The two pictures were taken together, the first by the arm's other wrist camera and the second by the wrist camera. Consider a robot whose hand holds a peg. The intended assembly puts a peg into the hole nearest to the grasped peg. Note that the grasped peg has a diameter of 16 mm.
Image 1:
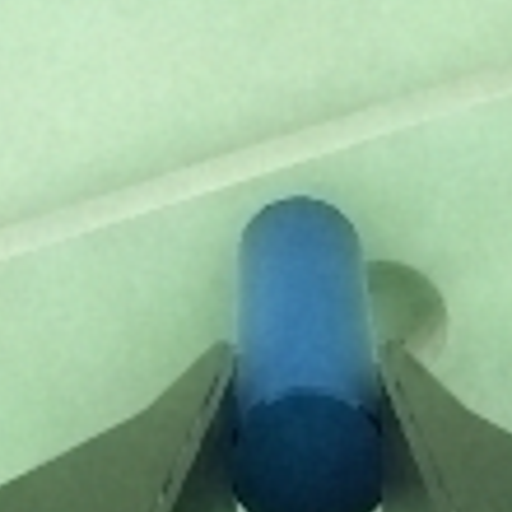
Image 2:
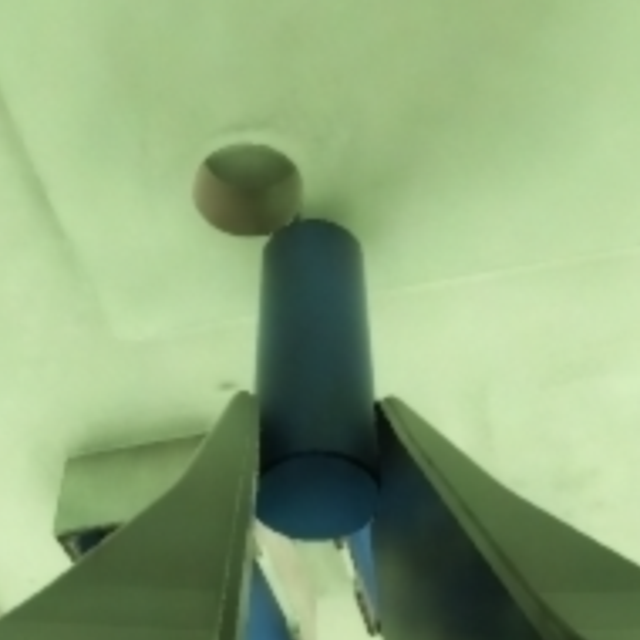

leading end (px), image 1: (299, 255)
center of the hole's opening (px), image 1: (383, 325)
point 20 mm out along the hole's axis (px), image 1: (393, 394)
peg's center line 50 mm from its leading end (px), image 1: (309, 466)
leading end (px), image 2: (312, 260)
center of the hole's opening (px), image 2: (247, 191)
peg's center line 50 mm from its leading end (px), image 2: (316, 500)
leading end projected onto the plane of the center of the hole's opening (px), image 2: (312, 250)
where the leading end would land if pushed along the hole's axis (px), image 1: (299, 248)
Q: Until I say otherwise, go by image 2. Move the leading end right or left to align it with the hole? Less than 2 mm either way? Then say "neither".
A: left
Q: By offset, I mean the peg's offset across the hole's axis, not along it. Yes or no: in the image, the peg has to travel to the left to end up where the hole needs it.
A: Yes
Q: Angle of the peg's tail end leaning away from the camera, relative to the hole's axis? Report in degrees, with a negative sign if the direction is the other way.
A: -3
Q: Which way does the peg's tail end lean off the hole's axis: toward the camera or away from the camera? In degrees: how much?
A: toward, 3°
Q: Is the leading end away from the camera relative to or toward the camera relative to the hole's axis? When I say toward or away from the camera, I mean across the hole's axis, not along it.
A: away
